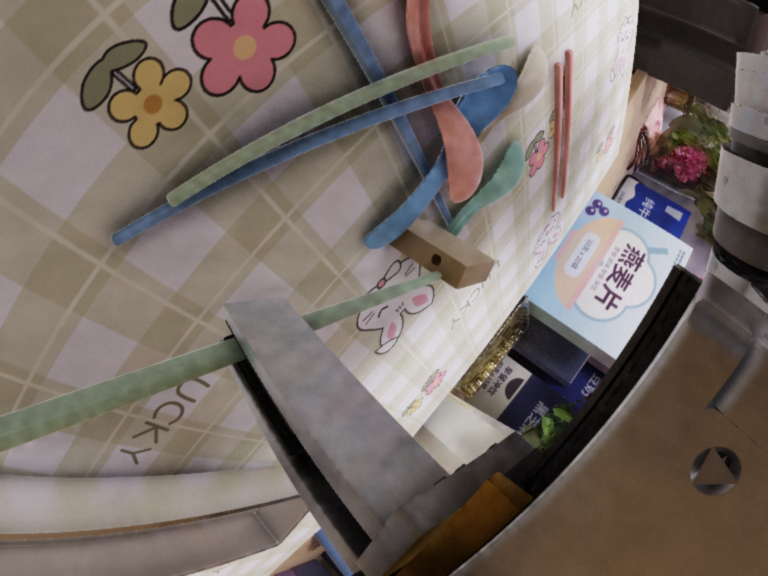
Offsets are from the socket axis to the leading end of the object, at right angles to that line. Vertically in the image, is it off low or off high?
Low

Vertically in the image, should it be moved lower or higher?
Higher

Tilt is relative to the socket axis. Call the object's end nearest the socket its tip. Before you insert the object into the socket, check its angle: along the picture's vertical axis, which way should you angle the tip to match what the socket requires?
Down

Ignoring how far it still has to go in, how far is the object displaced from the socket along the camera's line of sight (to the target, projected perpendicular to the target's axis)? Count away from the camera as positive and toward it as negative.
-1 mm

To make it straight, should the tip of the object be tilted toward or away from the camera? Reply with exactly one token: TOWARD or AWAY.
TOWARD

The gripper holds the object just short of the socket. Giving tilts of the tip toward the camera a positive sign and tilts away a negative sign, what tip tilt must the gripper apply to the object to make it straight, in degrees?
+3°

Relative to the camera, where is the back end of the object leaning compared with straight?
Toward the camera
